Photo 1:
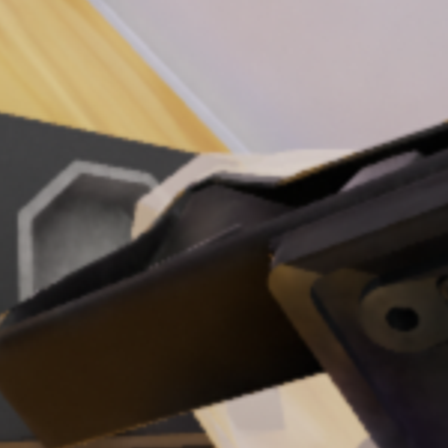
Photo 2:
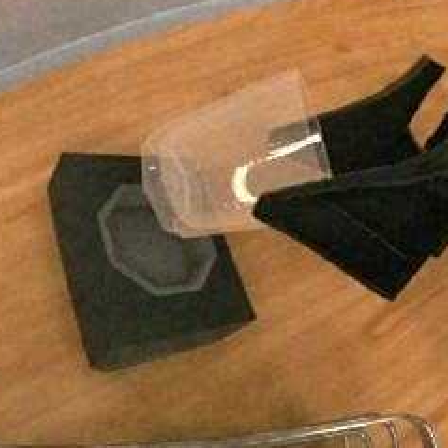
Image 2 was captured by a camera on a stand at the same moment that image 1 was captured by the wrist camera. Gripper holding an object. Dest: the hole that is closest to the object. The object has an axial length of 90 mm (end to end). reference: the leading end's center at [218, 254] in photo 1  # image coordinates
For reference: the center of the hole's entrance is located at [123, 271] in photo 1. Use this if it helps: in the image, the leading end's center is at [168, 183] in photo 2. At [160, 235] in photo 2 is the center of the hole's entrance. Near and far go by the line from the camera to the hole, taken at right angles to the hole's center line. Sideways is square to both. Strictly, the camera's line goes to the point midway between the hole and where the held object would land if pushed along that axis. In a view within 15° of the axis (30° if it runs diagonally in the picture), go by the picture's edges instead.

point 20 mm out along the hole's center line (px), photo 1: [157, 252]
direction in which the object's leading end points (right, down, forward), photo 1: [-0.32, -0.02, 0.95]
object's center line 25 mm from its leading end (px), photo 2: [207, 172]
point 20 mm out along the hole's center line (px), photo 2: [175, 218]
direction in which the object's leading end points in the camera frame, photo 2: [-0.93, 0.21, 0.29]
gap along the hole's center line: 25.0 mm
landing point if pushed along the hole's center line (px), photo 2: [150, 206]
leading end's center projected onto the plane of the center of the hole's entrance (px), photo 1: [173, 276]

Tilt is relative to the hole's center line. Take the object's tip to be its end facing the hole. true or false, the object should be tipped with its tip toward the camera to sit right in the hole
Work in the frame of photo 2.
false

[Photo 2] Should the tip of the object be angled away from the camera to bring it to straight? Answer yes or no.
yes

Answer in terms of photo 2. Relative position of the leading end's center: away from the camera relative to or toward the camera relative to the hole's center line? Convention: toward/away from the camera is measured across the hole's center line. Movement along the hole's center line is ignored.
away

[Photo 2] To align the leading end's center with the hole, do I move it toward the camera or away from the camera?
toward

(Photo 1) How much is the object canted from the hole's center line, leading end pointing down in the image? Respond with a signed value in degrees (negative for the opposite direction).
-21

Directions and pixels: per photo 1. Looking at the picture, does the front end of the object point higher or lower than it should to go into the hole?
higher

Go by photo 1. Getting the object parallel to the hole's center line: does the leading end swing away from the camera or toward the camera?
toward

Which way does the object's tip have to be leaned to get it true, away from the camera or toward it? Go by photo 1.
Toward
